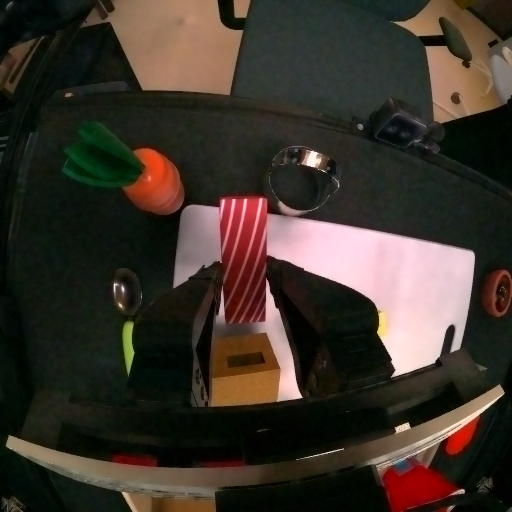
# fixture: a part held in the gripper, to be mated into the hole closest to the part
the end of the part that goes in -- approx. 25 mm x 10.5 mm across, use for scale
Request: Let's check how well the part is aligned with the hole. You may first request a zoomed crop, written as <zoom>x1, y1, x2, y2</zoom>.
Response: <zoom>130, 190, 380, 440</zoom>
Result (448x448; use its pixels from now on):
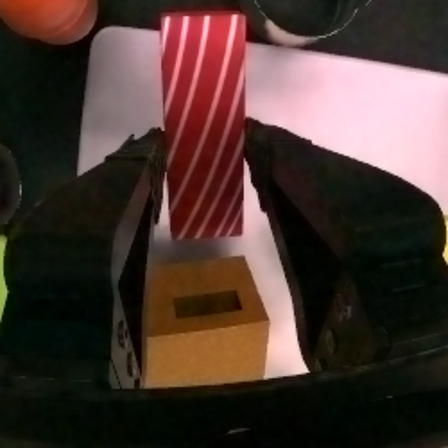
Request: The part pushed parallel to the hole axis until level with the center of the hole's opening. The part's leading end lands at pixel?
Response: (207, 303)
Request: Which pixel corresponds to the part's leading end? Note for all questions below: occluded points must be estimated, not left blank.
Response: (205, 231)
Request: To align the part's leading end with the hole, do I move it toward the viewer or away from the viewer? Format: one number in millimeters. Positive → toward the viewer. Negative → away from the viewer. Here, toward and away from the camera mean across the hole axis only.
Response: 0.4
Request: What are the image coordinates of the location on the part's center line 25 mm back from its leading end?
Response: (204, 168)
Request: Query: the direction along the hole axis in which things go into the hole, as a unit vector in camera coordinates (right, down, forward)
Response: [0.00, 0.92, 0.39]
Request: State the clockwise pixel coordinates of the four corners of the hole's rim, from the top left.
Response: (172, 297), (236, 289), (242, 309), (176, 318)
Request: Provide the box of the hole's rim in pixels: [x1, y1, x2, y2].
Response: [172, 289, 242, 318]
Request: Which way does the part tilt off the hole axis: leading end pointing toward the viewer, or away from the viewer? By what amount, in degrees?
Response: 2 deg toward
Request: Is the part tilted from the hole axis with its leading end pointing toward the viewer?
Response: Yes
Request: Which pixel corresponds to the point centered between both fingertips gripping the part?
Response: (202, 128)
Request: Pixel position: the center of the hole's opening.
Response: (207, 304)
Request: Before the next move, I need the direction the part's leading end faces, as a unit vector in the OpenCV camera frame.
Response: [0.00, 0.94, 0.35]
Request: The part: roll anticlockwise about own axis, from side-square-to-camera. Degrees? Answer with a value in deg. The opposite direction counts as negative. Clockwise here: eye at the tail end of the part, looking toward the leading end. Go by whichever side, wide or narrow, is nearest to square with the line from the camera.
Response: 6
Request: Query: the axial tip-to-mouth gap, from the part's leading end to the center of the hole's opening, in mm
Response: 37.3
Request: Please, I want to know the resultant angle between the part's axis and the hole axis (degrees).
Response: 2
